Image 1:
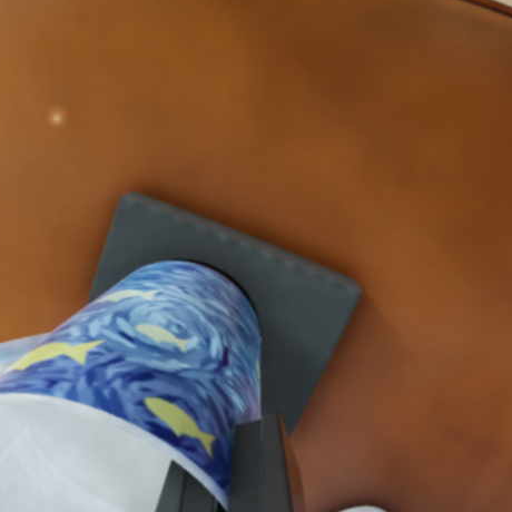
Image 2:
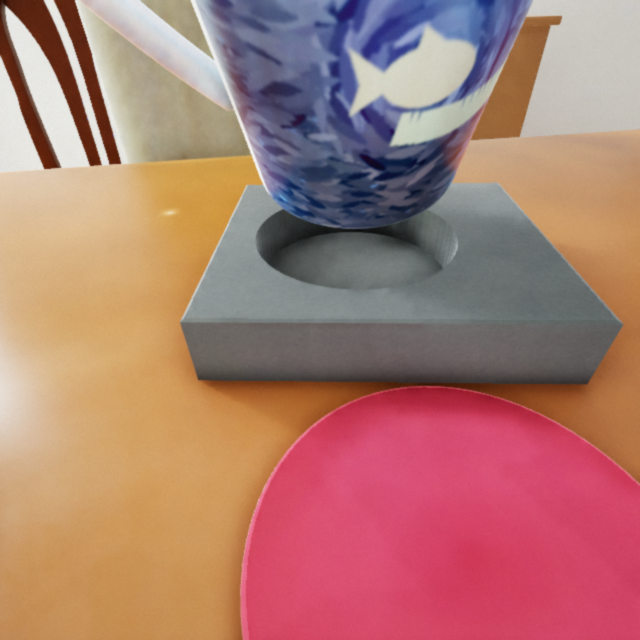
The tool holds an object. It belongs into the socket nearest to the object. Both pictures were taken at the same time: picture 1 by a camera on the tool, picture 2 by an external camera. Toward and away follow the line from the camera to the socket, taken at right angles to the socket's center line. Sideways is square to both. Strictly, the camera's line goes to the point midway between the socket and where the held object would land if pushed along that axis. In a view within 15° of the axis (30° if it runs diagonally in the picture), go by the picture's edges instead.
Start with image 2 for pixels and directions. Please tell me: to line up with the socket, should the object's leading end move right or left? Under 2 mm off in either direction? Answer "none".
none

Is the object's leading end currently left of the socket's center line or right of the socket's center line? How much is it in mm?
0.5 mm left

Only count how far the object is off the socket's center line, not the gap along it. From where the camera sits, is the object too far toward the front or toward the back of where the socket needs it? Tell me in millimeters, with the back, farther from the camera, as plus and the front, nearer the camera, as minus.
+10.3 mm

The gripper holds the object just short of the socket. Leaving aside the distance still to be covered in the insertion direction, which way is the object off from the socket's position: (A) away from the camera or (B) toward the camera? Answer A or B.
A

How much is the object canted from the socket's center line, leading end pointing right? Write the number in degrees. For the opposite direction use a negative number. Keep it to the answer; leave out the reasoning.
+1

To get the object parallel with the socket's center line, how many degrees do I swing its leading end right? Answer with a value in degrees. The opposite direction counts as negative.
-1

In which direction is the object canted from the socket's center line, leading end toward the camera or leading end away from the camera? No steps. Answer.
away

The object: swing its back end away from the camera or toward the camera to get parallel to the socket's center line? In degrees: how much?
14 degrees away
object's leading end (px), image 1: (184, 328)
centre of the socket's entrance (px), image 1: (183, 334)
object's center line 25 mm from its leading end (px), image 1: (167, 362)
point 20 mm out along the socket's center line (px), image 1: (176, 350)
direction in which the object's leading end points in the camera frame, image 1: [0.23, -0.57, 0.79]
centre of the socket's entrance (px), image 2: (354, 233)
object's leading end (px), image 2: (355, 170)
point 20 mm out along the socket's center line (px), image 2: (357, 176)
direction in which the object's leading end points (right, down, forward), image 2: [0.05, 0.59, 0.80]
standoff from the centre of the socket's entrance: 18.7 mm
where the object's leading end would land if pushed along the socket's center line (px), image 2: (353, 220)
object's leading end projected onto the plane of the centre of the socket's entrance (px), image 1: (191, 314)
